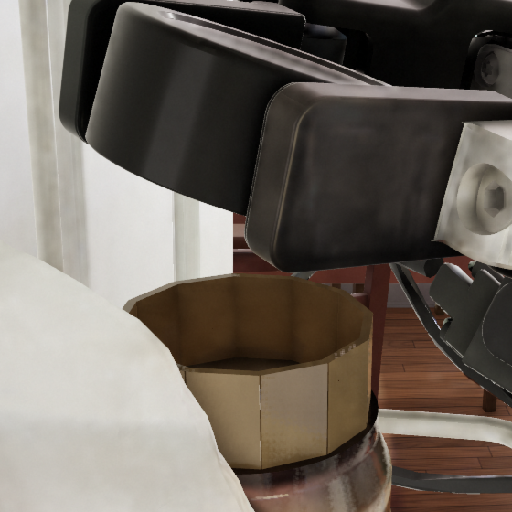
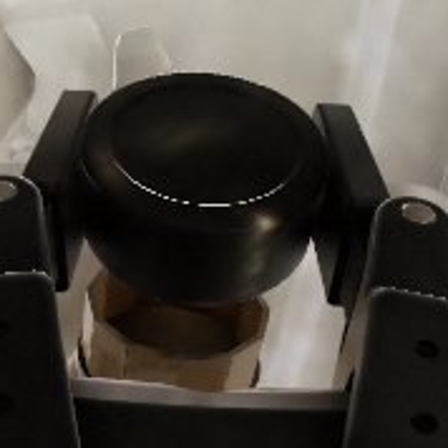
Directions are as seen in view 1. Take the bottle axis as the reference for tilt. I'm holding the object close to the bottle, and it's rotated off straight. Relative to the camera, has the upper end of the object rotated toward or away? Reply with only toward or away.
away
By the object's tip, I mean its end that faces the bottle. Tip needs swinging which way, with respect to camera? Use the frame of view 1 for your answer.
Away from the camera.
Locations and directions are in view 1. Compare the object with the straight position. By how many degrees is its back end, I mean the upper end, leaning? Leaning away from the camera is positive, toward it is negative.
+5°
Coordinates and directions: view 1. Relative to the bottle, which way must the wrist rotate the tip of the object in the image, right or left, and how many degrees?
Right, 17 degrees
